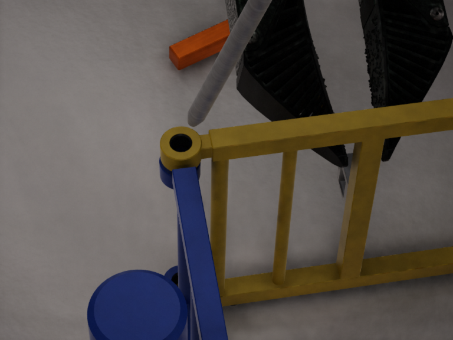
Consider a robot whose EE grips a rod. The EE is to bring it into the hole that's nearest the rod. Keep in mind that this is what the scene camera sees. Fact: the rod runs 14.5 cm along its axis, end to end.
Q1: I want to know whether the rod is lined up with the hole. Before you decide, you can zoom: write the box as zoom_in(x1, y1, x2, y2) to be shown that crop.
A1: zoom_in(140, 60, 260, 180)
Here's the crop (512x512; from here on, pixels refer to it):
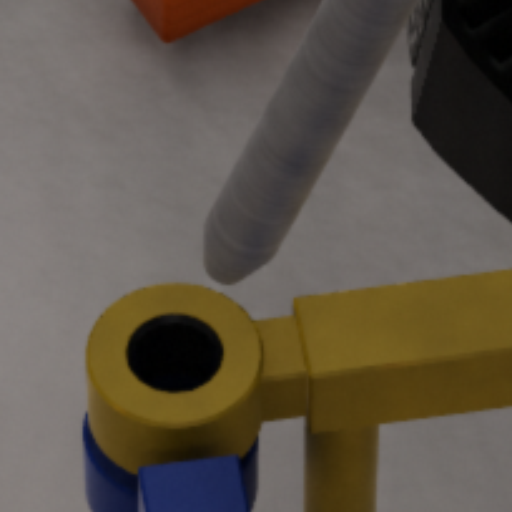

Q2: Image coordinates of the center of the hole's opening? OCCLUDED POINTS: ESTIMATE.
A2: [174, 352]

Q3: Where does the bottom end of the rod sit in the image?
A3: [224, 265]

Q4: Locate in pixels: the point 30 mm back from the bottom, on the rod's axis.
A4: [333, 66]

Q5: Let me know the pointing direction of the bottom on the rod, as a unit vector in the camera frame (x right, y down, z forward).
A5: [-0.28, 0.45, 0.85]

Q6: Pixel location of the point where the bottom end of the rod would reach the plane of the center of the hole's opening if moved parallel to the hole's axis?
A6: [224, 368]

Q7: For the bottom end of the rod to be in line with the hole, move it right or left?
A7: Left

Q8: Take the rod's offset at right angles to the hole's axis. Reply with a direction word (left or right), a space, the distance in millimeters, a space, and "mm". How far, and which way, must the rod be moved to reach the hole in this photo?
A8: left 4 mm

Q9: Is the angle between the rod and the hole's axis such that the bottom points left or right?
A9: Left

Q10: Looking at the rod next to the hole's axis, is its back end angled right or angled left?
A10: Right

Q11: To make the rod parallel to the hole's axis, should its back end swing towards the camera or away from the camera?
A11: Away

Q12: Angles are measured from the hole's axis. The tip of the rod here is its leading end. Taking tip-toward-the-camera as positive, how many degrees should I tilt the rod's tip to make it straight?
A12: 7.1 degrees

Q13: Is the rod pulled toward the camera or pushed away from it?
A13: pulled

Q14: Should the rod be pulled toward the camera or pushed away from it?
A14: pushed
